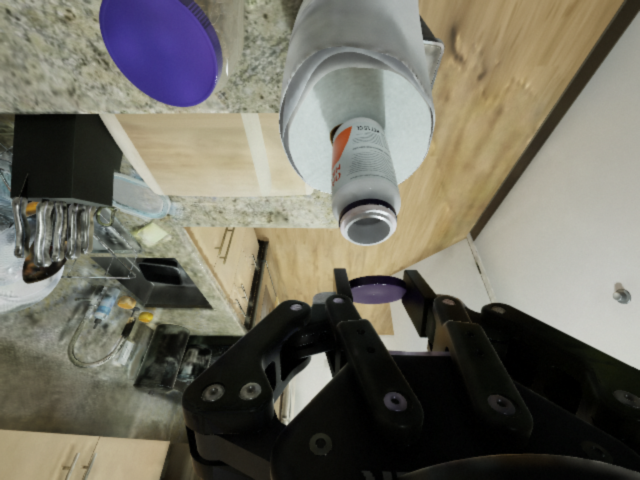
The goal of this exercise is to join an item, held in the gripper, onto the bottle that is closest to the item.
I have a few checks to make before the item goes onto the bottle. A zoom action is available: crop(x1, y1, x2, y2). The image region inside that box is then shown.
crop(300, 180, 460, 340)
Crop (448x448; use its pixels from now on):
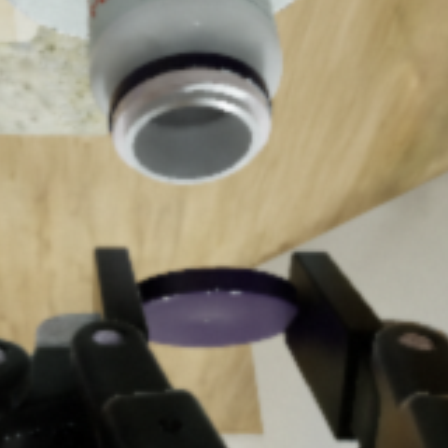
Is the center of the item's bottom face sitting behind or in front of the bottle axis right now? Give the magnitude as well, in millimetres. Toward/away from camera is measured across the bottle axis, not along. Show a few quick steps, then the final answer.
Leading end at x=207, y=300, bottle at x=191, y=145
Gap along the axis ≈ 36.7 mm
Pushed straight on, it lands at x=193, y=166
Its miss has a component of 20.7 px away from the viewer
Scale that way ≈ 2.56 px/mm
Offset = 20.7 / 2.56 = 8.1 mm
Answer: 8.1 mm behind
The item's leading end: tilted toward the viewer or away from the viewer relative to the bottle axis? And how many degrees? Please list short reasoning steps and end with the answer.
Leading end at x=207, y=300
10 mm back along its center line: x=211, y=345
If it were straight, that would be at x=212, y=343
The difference has a component of 2.8 px away from the viewer
At about 2.05 px/mm, that's 2.8 / 2.05 = 1.4 mm
Its rear end leans asin(1.4 / 10) = 8° that way, so its leading end points toward the viewer
Answer: 8° toward
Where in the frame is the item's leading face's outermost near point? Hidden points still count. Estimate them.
x=203, y=266
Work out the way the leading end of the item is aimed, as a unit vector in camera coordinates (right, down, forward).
[0.02, -0.87, 0.50]
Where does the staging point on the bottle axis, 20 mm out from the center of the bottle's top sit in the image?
x=199, y=215
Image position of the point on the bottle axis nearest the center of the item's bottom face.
x=206, y=281
